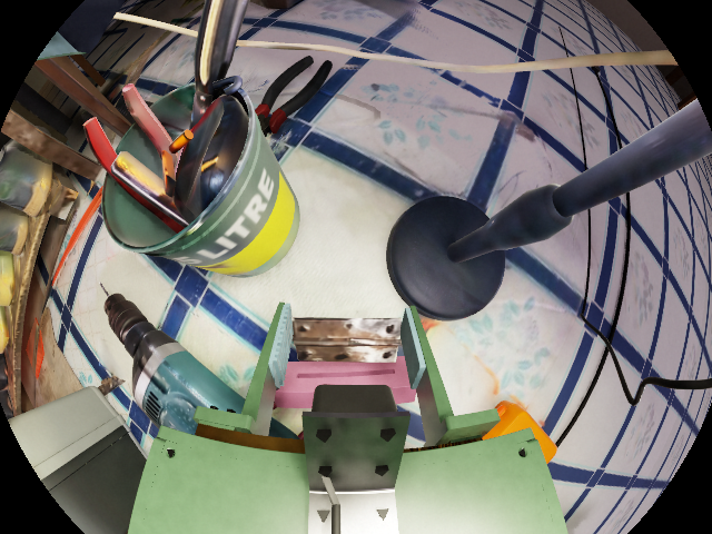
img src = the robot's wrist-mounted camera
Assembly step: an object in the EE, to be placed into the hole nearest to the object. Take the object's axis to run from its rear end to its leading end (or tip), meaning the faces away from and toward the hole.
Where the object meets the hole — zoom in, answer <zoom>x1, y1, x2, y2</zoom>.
<zoom>250, 240, 430, 420</zoom>
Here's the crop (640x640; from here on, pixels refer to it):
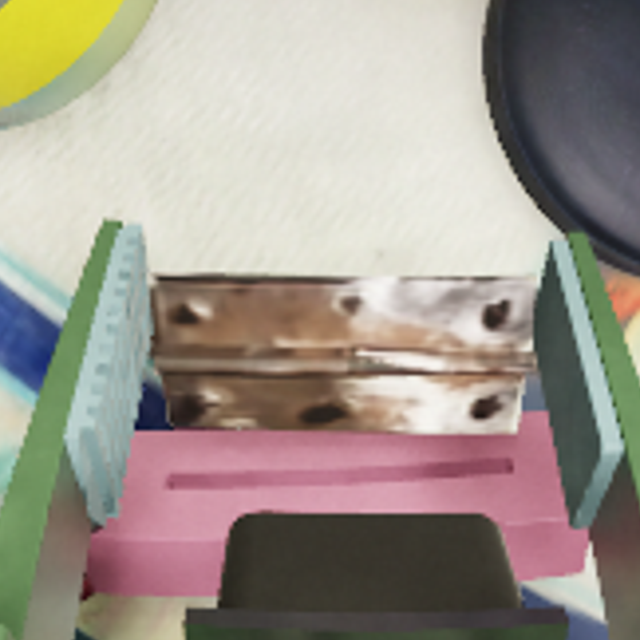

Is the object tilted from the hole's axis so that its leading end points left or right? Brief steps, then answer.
Leading end at (344, 431)
30 mm back along its center line: (351, 318)
If it were straight, that would be at (334, 316)
The difference has a component of 17.2 px right
At about 5.48 px/mm, that's 17.2 / 5.48 = 3.1 mm
Its rear end leans asin(3.1 / 30) = 6° that way, so its leading end points left
=> left

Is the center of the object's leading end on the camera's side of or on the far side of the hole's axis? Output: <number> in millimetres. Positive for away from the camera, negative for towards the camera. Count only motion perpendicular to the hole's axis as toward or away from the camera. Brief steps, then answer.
Leading end at (344, 431), hole at (337, 476)
Gap along the axis ≈ 14.8 mm
Pushed straight in, it lands at (348, 479)
Its miss has a component of 4.1 px towards the camera
Scale that way ≈ 3.4 px/mm
Offset = 4.1 / 3.4 = 1.2 mm
=> -1.2

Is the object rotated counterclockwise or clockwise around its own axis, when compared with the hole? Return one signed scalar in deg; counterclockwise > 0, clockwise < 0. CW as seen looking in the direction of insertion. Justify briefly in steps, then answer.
Across its leading end, its midline runs from (170, 423) to (516, 431)
Matched to the hole, that would run from (170, 423) to (516, 432)
So it's rolled about 0°
=> 0
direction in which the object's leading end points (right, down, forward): [-0.06, 0.90, 0.43]
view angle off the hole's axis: 42°
